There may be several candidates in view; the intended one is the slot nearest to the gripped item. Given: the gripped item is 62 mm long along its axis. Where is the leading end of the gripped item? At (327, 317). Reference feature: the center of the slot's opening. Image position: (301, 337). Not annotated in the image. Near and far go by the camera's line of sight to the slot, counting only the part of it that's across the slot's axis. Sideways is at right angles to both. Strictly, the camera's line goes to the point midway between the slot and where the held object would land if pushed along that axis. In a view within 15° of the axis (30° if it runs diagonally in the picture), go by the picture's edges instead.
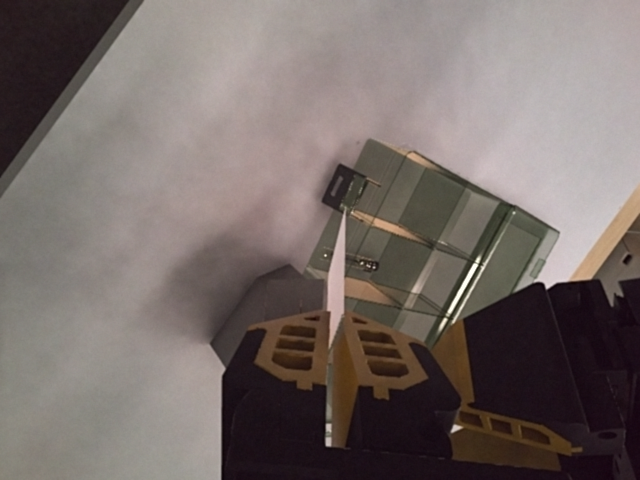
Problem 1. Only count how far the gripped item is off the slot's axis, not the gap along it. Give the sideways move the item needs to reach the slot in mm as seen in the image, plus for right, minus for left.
-14.9 mm

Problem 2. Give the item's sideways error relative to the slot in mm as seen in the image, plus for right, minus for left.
+14.9 mm

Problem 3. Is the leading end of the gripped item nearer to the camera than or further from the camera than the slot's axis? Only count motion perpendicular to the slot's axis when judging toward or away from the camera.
Nearer

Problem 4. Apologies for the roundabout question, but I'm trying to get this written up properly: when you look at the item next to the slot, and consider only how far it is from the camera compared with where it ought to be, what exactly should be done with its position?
Move it farther from the camera

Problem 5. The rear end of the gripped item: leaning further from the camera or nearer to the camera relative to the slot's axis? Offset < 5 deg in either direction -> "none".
Nearer

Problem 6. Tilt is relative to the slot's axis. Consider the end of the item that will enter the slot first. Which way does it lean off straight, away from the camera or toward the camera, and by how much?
Away from the camera, 7°

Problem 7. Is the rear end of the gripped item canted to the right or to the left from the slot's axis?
Right

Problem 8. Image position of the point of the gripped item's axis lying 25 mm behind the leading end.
(333, 297)

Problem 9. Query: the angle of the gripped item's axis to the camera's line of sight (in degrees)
19

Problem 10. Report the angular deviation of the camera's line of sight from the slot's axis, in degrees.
21

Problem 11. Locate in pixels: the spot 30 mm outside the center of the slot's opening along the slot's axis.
(290, 314)

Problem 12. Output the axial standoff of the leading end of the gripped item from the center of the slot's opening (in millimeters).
30.4

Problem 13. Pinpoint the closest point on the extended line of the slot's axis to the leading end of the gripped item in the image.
(289, 314)

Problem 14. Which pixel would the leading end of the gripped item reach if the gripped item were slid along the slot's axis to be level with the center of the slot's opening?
(334, 339)
